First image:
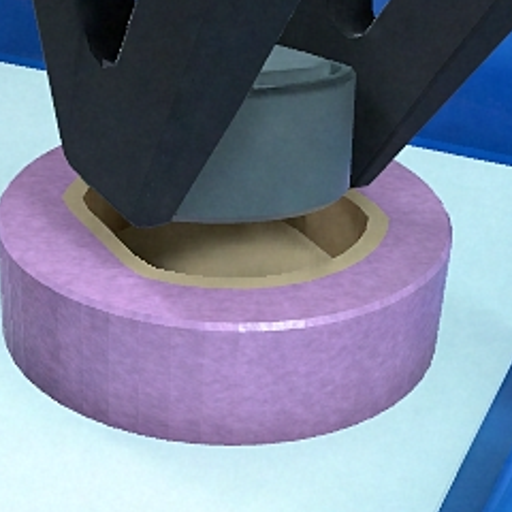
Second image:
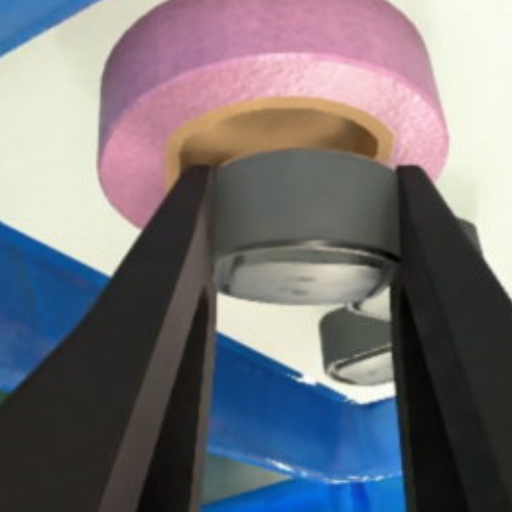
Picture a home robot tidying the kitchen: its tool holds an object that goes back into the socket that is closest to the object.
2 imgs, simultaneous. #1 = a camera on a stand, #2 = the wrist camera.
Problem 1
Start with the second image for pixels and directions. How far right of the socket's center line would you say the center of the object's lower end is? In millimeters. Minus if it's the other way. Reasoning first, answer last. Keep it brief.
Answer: Leading end at (303, 187), socket at (275, 176)
Gap along the axis ≈ 3.8 mm
Pushed straight in, it lands at (300, 164)
Its miss has a component of 26.0 px right
Scale that way ≈ 7.16 px/mm
Offset = 26.0 / 7.16 = 3.6 mm
=> 3.6
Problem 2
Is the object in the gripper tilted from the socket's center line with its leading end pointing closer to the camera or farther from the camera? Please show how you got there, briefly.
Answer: If it were straight, the object would be seen about 57° from end-on
It's seen about 67° from end-on
Its rear end leans 67 - 57 = 10° farther from the camera, so its leading end points closer to the camera
=> closer
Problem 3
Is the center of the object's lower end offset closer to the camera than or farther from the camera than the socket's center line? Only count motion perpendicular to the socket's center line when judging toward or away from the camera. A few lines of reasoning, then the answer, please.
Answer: The second image: leading end at (303, 187), socket at (275, 176)
The first image: leading end at (213, 191), socket at (224, 207)
Let g be the gap along the axis, d the offset away from the second image's camera, and s the offset to the right in the second image
s ≈ 3.6 mm
In the second image it looks 1.9 mm out along the axis: 0.83 g + 0.55 d - 0.01 s = 1.9
In the first image it looks -1.2 mm across the axis (right is positive): -0.66 d - 0.75 s = -1.2
Solving: g = 3.8 mm, d = -2.3 mm
=> closer
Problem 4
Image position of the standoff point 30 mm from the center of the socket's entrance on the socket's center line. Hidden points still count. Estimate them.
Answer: (296, 382)
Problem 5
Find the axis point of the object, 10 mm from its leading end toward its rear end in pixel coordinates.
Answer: (303, 258)
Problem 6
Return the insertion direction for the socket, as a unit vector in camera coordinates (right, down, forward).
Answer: [-0.09, -0.85, 0.53]
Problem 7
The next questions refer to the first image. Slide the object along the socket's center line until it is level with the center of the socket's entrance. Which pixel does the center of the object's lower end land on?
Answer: (212, 224)
